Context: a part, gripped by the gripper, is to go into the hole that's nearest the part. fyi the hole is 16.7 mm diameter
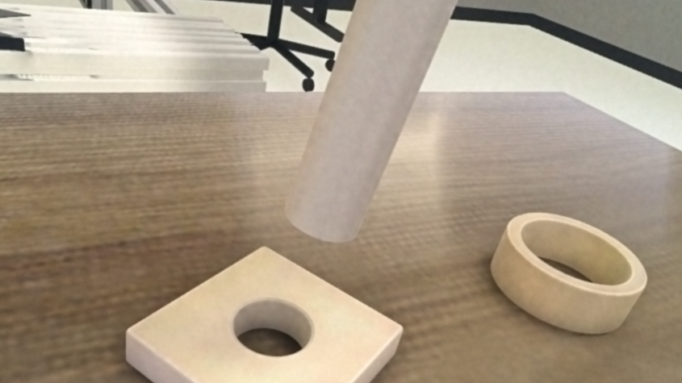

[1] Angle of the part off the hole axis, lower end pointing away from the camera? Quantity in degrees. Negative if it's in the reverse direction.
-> -5
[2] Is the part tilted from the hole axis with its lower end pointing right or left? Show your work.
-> Lower end at (320, 221)
30 mm back along its center line: (379, 72)
If it were straight, that would be at (354, 68)
The difference has a component of 25.8 px right
At about 6.04 px/mm, that's 25.8 / 6.04 = 4.3 mm
Its tail end leans asin(4.3 / 30) = 8° that way, so its lower end points left
=> left
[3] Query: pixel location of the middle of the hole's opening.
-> (272, 325)
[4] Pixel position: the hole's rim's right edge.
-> (311, 333)
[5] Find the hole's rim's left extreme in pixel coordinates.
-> (234, 318)
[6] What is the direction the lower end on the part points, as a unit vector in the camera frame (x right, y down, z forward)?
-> [-0.33, 0.83, 0.45]
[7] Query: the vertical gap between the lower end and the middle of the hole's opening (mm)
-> 29.0
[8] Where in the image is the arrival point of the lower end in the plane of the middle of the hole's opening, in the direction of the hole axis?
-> (296, 331)
